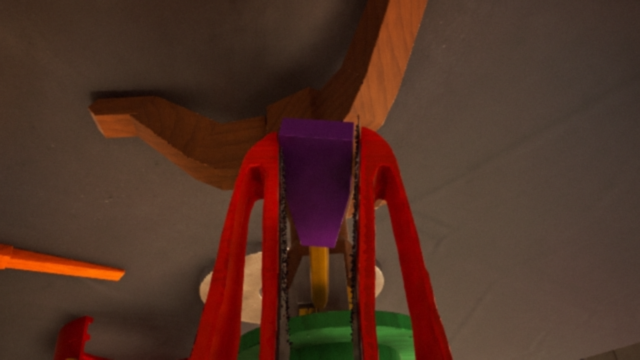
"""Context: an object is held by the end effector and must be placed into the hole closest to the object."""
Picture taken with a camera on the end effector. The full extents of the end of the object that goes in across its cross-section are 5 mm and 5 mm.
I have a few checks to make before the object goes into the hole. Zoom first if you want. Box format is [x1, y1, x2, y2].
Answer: [250, 230, 350, 330]
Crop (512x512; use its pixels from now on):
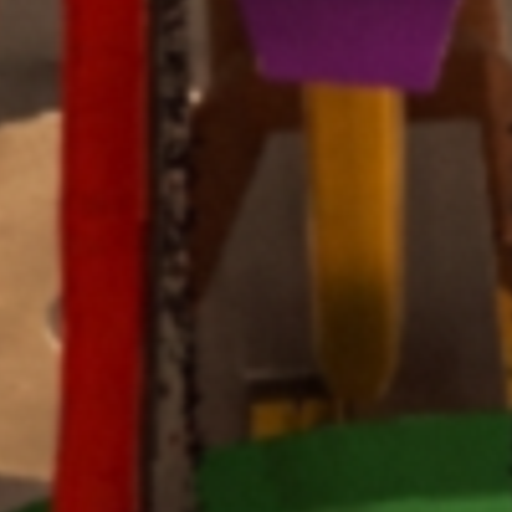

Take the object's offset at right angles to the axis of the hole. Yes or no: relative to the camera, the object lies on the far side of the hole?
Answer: Yes

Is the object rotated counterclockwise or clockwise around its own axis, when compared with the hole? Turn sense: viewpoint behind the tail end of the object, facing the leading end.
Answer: clockwise

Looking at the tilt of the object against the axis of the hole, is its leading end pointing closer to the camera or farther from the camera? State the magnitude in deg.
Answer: closer, 8°

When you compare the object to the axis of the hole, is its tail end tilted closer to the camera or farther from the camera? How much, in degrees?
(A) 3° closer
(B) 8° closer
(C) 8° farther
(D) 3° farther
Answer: C

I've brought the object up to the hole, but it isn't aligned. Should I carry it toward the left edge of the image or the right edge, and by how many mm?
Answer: The left edge, 3.9 mm

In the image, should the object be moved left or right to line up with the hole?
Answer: Left
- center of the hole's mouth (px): (296, 418)
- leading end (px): (359, 371)
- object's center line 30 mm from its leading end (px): (353, 87)
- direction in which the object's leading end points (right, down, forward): [0.01, 0.68, 0.74]
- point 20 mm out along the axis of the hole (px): (292, 284)
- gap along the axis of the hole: 2.5 mm
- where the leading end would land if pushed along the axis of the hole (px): (359, 387)
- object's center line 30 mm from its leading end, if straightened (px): (363, 152)
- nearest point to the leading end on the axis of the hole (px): (296, 402)
